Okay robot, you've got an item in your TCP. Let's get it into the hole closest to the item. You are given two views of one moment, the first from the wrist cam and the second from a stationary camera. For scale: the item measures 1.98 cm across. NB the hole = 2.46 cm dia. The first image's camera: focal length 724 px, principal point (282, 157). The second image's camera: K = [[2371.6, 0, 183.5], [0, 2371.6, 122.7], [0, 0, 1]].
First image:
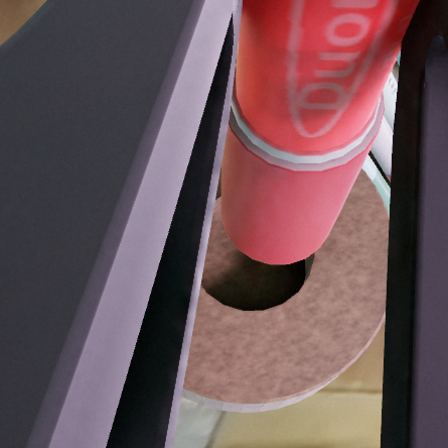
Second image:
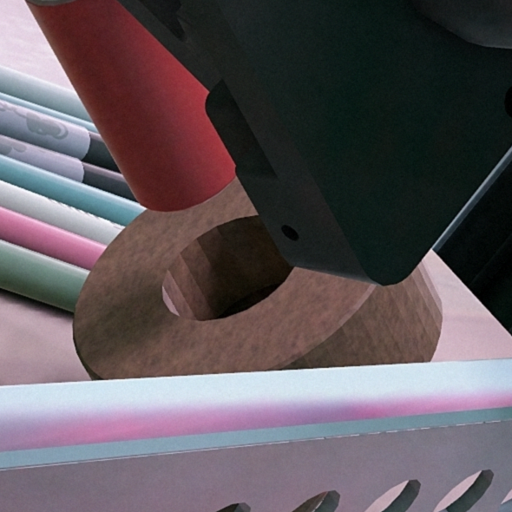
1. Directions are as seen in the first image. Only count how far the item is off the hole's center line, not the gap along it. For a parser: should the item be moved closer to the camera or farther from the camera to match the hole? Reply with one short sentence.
It should be moved closer to the camera.

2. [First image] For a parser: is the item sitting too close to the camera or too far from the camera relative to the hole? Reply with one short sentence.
It is too far from the camera.

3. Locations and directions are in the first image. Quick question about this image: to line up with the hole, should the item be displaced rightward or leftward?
It should be displaced leftward.

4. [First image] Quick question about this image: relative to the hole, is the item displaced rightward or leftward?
It's displaced rightward.
